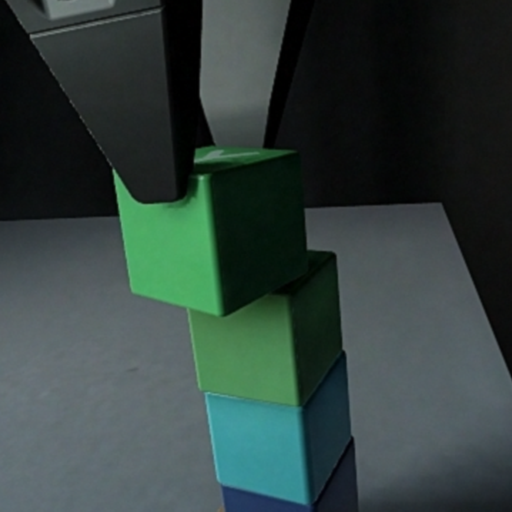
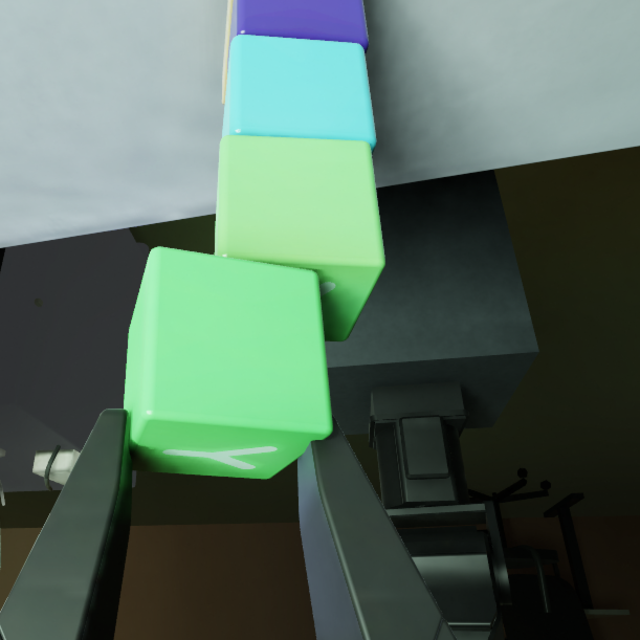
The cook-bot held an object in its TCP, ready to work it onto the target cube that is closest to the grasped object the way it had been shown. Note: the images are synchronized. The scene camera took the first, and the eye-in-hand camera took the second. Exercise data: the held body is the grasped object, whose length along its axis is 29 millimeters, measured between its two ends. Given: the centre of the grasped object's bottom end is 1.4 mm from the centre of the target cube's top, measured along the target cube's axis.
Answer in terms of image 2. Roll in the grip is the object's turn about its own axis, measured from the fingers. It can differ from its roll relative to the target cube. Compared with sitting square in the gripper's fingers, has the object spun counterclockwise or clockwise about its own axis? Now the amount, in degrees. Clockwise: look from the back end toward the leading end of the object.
13° clockwise
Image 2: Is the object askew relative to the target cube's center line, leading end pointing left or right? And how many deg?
1° left
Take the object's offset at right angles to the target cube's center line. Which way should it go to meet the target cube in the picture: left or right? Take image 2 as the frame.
Right
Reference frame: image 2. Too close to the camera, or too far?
Too close.
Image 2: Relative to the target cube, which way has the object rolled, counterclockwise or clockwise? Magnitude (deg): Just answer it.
13° clockwise
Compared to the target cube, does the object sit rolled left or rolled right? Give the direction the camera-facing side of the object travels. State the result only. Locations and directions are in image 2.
Right
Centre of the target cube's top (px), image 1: (264, 266)
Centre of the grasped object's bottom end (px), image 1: (223, 282)
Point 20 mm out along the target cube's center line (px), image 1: (256, 190)
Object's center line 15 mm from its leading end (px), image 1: (216, 220)
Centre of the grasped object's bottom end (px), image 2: (216, 301)
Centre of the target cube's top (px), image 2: (290, 306)
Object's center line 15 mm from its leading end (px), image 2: (216, 375)
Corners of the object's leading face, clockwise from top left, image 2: (151, 241), (321, 269), (264, 346), (128, 329)
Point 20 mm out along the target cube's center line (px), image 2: (294, 402)
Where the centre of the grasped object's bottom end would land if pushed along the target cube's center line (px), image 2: (216, 295)
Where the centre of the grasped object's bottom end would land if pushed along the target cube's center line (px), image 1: (224, 288)
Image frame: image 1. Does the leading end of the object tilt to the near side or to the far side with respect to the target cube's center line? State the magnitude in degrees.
1° to the near side
